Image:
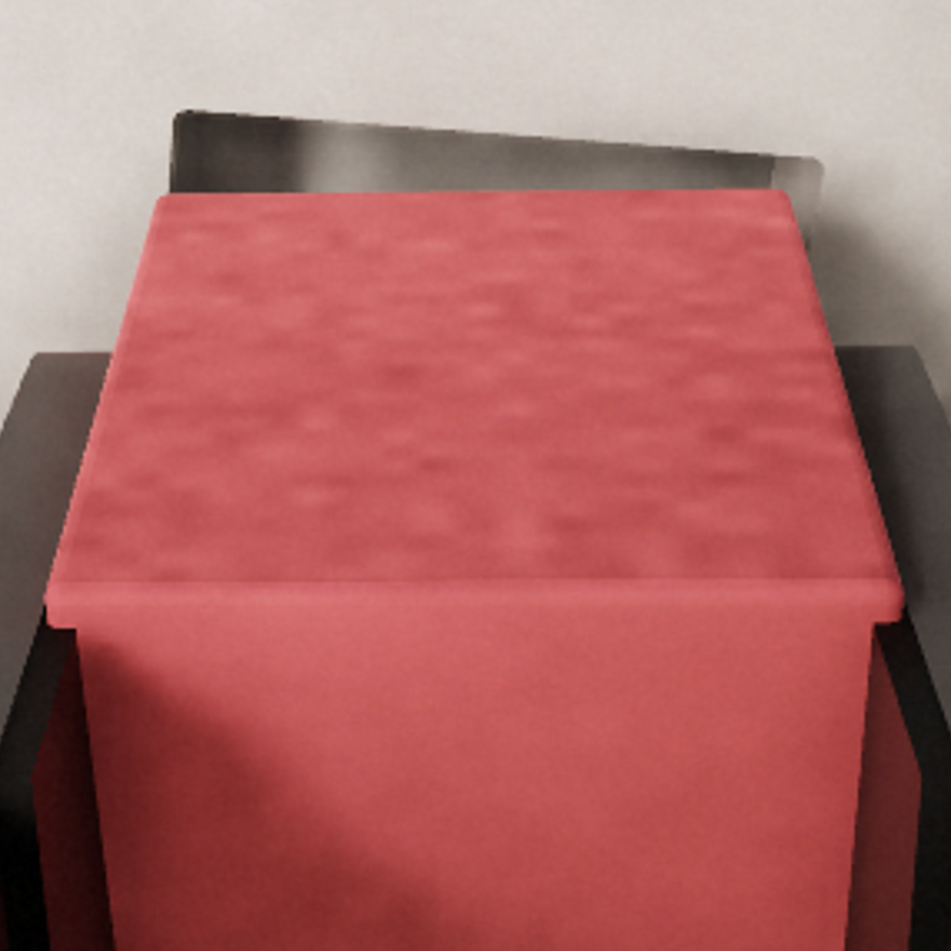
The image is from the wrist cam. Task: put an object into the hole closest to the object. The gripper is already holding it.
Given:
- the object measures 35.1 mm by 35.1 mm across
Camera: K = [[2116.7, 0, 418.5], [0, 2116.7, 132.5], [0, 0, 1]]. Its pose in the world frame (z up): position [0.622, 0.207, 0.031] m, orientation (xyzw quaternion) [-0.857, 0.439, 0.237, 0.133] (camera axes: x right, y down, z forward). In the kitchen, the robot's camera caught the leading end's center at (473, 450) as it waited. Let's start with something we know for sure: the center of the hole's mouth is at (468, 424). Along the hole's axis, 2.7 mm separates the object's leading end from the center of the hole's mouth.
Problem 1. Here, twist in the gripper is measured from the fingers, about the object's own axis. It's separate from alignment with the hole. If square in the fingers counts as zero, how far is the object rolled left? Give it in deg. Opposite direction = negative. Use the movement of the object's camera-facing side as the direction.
0
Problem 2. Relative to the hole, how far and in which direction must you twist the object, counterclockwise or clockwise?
Twist it 7° clockwise.
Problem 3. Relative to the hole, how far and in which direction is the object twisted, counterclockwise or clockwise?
It's twisted 7° counterclockwise.
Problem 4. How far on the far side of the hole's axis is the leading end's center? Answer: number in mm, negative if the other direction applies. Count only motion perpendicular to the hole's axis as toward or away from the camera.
0.3
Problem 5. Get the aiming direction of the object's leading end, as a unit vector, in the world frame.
[0.11, 0.63, -0.77]
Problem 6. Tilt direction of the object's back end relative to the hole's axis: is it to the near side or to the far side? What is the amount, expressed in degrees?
far side, 5°
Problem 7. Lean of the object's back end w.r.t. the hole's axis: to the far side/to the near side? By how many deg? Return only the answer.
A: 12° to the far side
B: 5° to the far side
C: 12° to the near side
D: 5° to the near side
B
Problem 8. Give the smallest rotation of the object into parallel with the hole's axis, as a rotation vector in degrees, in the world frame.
[1, 5, 4]
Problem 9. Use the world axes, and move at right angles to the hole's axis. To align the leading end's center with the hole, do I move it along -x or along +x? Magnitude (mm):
+x, 0.1 mm
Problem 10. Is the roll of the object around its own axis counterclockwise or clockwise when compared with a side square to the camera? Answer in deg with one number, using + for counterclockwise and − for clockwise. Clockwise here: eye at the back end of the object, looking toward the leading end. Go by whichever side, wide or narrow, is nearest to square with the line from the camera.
0
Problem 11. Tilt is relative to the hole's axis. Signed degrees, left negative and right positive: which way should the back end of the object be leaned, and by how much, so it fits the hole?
+5°
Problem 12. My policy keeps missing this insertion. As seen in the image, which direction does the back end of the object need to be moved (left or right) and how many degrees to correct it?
Right, 5 degrees
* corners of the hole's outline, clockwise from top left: (173, 108), (826, 158), (727, 701), (137, 669)
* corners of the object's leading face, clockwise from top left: (154, 189), (789, 183), (758, 682), (197, 683)
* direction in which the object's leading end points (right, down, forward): [0.02, -0.44, 0.90]
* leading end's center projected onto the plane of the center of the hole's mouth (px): (470, 427)
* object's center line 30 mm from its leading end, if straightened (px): (522, 778)
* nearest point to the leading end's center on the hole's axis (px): (471, 446)
